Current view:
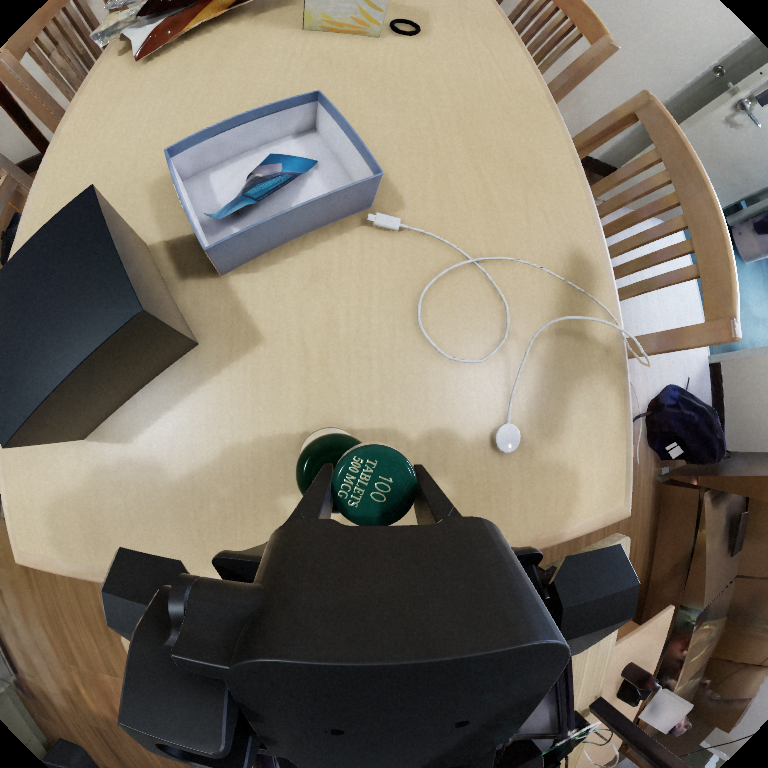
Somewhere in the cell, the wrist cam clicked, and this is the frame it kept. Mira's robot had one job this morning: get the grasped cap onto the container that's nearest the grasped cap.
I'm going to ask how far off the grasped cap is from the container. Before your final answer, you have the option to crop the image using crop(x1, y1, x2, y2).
crop(290, 340, 500, 550)
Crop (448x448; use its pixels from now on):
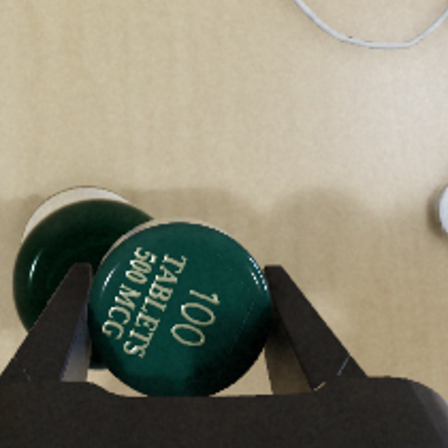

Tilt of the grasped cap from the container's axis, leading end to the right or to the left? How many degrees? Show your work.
Leading end at (177, 299)
10 mm back along its center line: (178, 308)
If it were straight, that would be at (184, 307)
The difference has a component of 6.1 px to the left
At about 4.44 px/mm, that's 6.1 / 4.44 = 1.4 mm
Its back end leans asin(1.4 / 10) = 8° that way, so its leading end points to the right
Answer: Right, 8 degrees

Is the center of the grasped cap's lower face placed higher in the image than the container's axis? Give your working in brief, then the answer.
Leading end at (177, 299), container at (107, 304)
Gap along the axis ≈ 15.0 mm
Pushed straight on, it lands at (167, 288)
Its miss has a component of 15.2 px toward the top of the picture
Scale that way ≈ 3.84 px/mm
Offset = 15.2 / 3.84 = 4.0 mm
Answer: Yes

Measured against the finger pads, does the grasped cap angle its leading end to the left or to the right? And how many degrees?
0 degrees

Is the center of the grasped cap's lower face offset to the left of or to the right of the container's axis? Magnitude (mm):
Right, 15.3 mm

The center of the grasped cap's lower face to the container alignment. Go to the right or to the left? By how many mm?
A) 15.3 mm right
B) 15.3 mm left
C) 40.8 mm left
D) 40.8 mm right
B

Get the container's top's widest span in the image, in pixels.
122 px

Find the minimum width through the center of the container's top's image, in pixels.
118 px

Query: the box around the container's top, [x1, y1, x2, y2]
[46, 244, 168, 362]

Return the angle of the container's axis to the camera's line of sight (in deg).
12 degrees

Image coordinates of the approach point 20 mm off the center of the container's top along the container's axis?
(114, 322)
